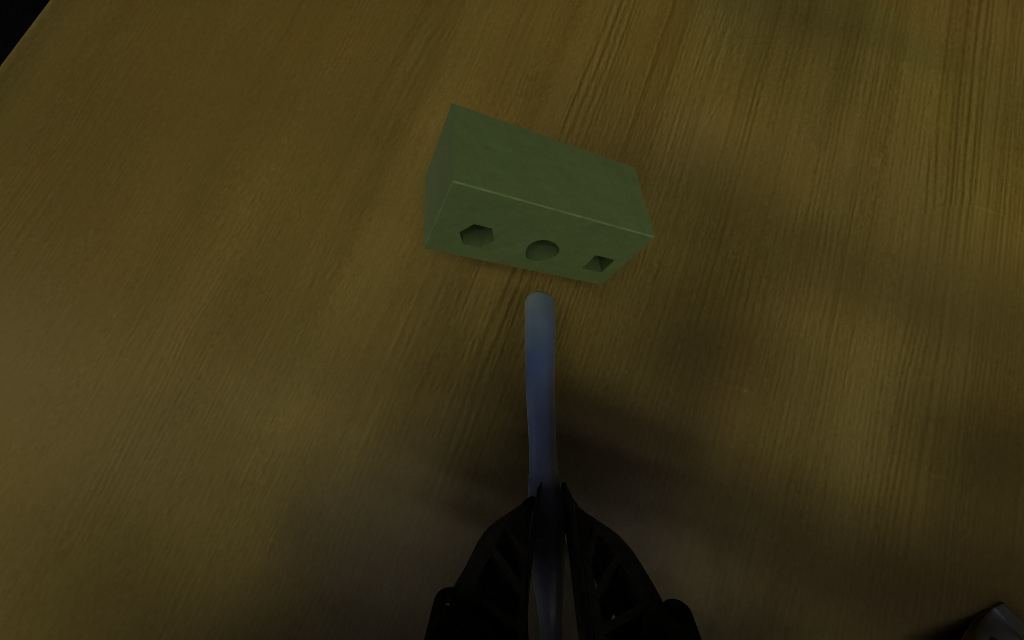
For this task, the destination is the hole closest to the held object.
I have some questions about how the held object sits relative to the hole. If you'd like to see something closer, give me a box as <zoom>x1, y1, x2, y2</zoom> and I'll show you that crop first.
<zoom>450, 210, 630, 390</zoom>
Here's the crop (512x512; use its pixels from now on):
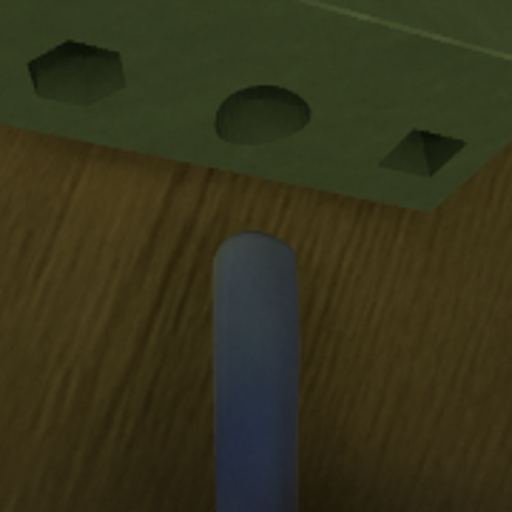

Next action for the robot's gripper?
Tilt the held object's rear end 5° to the right, pivoting on its leading end. Shift the held object 4.1 mm to the right and 9.7 mm toward the viewer. Then guide it straight in.

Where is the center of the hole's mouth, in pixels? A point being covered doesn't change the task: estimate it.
(260, 117)

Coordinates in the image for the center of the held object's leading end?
(252, 243)

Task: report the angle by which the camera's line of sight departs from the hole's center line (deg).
54

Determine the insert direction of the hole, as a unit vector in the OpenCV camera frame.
[-0.07, -0.88, 0.47]

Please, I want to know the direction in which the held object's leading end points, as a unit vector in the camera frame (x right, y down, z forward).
[0.01, -0.89, 0.45]

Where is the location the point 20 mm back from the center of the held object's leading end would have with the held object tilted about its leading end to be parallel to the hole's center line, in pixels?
(265, 346)

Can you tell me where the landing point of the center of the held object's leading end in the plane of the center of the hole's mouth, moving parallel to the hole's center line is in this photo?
(241, 152)

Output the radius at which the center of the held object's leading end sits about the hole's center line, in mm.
10.6
